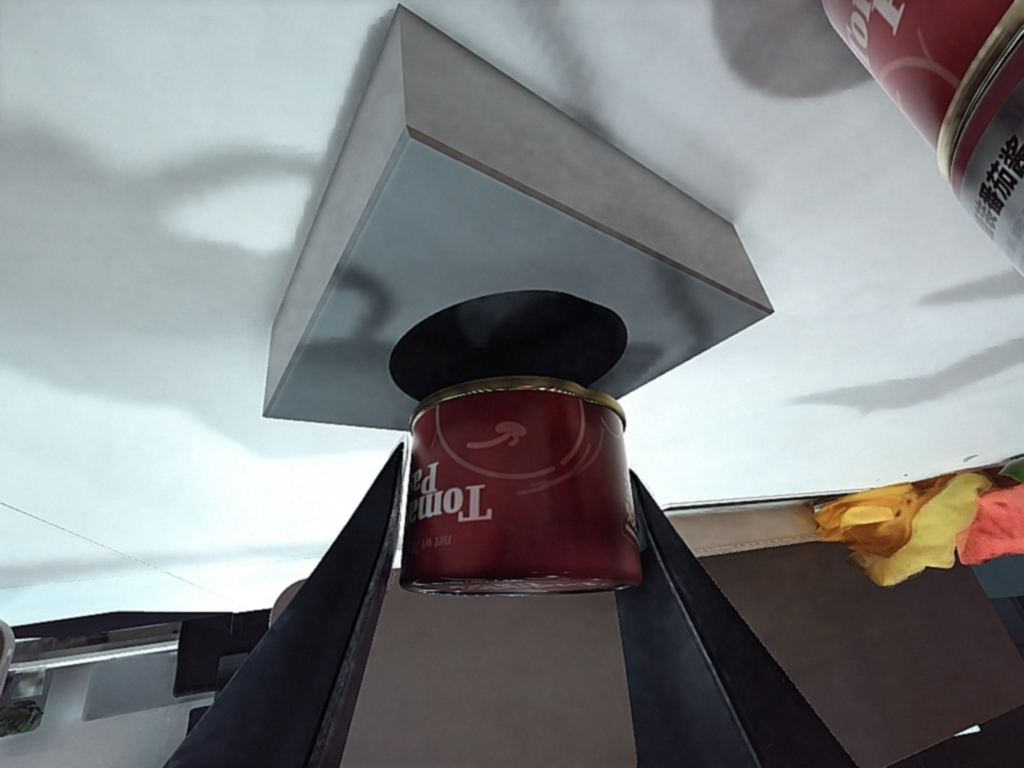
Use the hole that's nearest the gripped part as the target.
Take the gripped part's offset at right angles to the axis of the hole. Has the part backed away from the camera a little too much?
Yes
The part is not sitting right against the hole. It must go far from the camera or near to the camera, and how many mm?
Near to the camera, by 16.0 mm.
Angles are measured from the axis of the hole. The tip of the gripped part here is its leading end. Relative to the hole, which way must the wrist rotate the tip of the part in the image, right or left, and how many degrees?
Left, 7 degrees
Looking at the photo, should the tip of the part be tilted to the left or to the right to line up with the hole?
To the left.
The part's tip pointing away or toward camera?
away
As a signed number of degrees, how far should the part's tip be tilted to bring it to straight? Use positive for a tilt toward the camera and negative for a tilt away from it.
+2°
